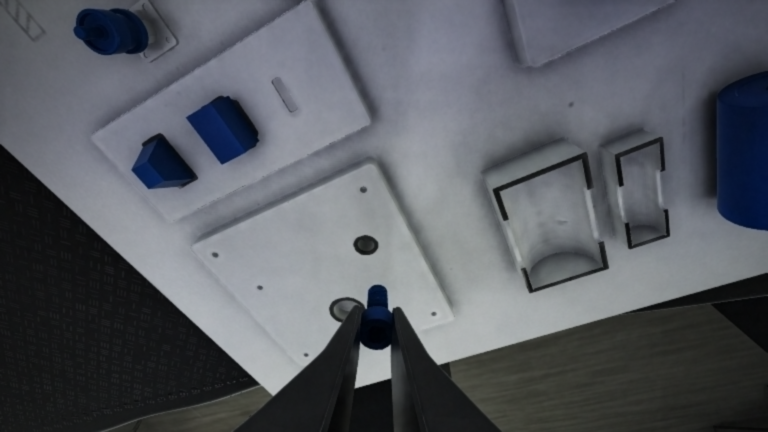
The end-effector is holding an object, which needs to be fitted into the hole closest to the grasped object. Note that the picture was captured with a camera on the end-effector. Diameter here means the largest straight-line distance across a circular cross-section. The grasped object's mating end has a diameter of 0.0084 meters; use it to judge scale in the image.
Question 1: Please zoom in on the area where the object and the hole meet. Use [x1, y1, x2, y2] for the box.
[270, 210, 460, 400]
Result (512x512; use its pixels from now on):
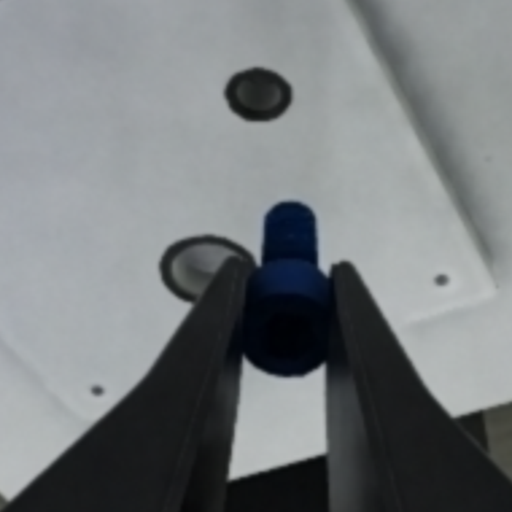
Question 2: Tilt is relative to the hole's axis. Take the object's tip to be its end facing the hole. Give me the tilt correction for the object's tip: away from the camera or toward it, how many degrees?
Toward the camera, 13°
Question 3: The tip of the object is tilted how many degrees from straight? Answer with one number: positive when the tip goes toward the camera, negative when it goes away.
-13°
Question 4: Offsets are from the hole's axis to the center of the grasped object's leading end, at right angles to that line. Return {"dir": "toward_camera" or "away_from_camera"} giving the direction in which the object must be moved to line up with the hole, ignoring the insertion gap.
{"dir": "away_from_camera"}
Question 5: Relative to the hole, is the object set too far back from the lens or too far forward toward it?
Too far forward toward the lens, 1.4 mm.
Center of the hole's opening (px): (258, 95)
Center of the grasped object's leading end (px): (290, 222)
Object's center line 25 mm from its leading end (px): (285, 321)
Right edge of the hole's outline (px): (281, 97)
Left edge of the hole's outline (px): (235, 93)
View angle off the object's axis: 30°
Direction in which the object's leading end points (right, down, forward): [0.00, -0.29, 0.96]
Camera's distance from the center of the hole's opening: 17.1 cm
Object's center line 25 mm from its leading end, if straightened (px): (283, 354)
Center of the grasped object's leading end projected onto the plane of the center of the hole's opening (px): (297, 93)
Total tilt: 13°
